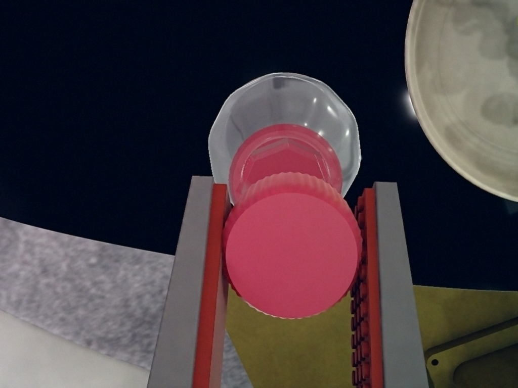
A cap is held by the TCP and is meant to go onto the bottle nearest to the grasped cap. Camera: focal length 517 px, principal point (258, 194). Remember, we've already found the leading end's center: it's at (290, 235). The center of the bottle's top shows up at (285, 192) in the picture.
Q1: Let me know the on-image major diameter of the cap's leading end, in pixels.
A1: 129 px
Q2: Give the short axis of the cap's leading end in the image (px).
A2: 123 px
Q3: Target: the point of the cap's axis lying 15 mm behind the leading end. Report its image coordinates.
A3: (291, 255)
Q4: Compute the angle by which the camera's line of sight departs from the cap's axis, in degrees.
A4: 16°
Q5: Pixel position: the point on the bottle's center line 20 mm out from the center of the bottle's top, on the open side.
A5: (286, 211)
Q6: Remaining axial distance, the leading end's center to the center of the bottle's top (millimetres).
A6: Can't tell exactly from nearly end-on: probably 4 to 18 mm. A side view would help.
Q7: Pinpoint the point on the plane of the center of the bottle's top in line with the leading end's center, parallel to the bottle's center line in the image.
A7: (290, 224)
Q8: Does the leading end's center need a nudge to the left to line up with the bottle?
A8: Yes
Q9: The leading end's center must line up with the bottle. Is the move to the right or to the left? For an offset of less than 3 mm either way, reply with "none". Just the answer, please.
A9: none
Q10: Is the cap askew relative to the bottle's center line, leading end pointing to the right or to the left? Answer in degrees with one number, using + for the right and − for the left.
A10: 1
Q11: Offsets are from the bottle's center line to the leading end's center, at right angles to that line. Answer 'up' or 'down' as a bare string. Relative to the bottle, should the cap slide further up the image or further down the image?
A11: up
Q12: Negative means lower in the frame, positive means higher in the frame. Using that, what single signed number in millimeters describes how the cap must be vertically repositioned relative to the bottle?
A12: +8 mm
